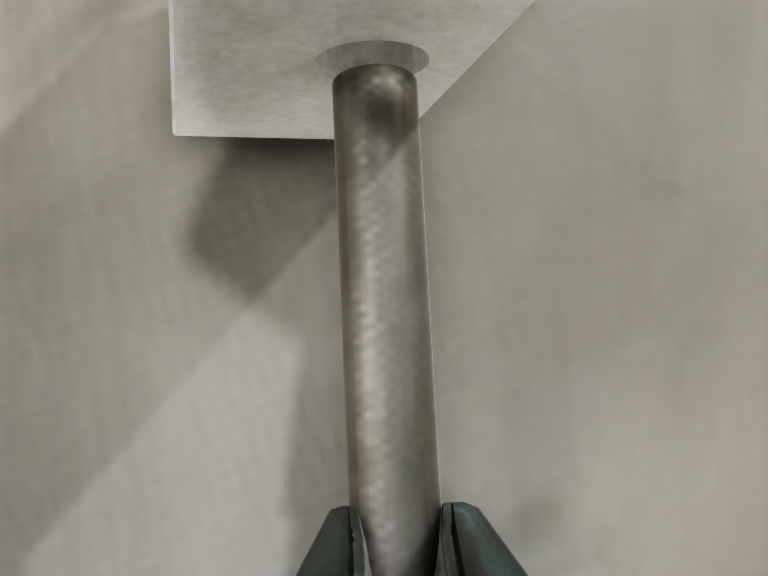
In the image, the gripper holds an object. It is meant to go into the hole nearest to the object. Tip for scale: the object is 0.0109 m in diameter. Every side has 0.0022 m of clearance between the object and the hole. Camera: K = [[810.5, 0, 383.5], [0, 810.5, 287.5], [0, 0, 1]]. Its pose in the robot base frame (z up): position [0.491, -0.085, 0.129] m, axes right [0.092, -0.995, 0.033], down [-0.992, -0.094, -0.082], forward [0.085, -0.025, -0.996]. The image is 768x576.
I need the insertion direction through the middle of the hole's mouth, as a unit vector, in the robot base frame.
[0.99, 0.14, 0.00]

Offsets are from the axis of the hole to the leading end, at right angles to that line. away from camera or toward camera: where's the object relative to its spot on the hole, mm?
toward camera, 3 mm

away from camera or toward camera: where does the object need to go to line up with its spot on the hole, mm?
away from camera, 3 mm

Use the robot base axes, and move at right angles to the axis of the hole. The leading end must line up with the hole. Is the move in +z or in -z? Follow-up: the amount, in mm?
-z, 3 mm

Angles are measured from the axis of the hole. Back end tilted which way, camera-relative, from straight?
Toward the camera.

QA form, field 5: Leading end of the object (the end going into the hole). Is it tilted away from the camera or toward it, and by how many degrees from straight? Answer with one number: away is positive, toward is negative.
5°

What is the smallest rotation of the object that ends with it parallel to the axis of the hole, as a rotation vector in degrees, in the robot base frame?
[1, -5, 0]
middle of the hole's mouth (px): (371, 62)
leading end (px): (374, 78)
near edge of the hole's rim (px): (370, 40)
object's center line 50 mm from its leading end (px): (393, 477)
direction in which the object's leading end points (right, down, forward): [-0.05, -0.99, 0.16]
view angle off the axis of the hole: 70°
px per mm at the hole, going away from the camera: 2.7
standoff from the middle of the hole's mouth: 3 mm
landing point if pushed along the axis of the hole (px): (373, 55)
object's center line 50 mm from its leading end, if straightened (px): (391, 473)
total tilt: 5°
